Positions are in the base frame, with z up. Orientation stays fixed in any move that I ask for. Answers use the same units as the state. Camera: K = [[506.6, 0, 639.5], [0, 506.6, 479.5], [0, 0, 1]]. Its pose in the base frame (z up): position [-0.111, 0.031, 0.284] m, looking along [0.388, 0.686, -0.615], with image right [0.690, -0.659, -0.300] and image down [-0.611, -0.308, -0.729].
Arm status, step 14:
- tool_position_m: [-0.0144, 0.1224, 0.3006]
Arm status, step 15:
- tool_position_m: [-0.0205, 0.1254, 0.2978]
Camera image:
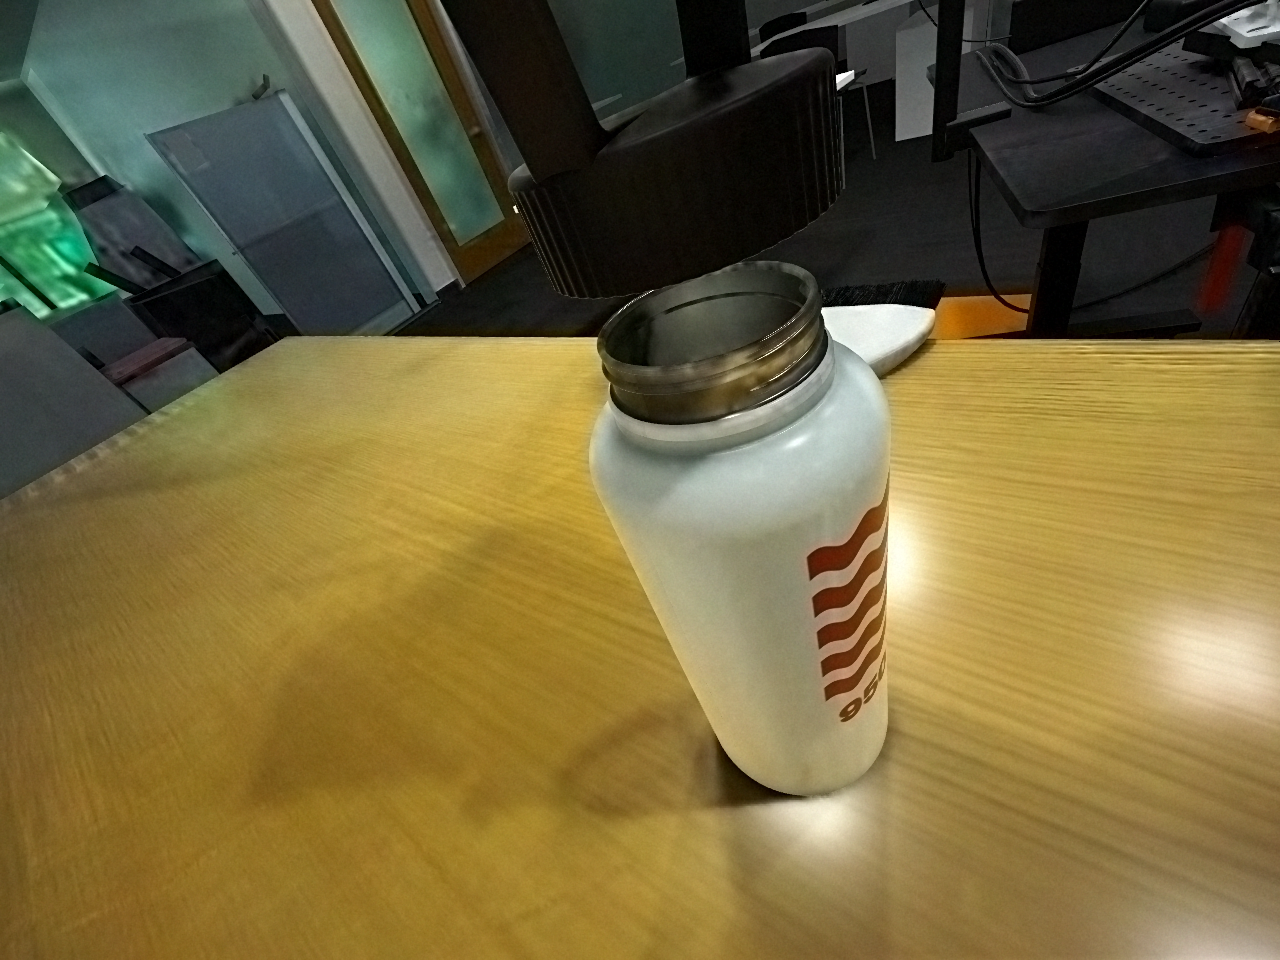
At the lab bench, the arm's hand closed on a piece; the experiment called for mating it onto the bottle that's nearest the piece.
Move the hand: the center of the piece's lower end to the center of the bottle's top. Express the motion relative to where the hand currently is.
[0.0018, 0.0035, -0.0205]
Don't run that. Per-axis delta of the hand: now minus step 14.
[-0.0061, 0.0030, -0.0028]
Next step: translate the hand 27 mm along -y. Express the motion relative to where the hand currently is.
[0.0000, -0.0270, 0.0000]
